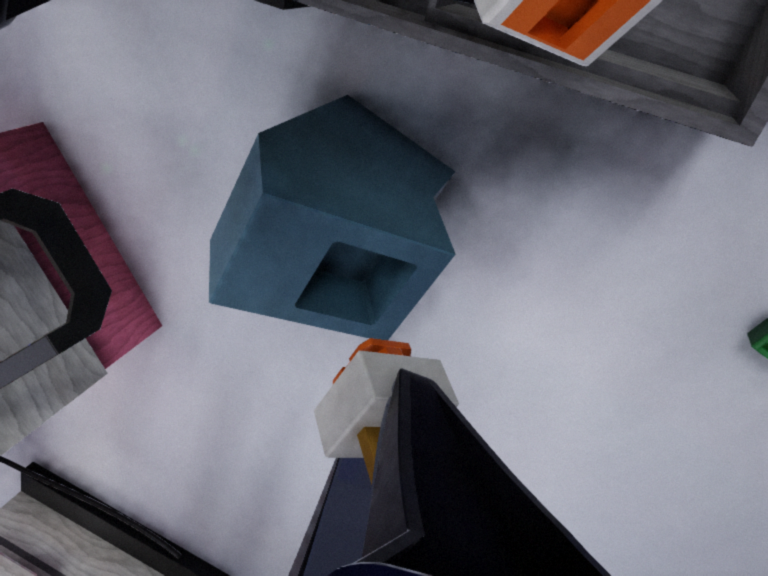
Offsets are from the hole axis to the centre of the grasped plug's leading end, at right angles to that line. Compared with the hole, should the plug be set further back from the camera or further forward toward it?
Further forward
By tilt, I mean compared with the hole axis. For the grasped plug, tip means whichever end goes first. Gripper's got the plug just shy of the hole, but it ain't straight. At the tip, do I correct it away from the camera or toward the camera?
Away
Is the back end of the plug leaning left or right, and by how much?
Right, 5.8°
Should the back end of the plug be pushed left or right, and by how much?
Left, 5.8°
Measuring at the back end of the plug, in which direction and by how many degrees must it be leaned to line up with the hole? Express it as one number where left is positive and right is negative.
+5.8°
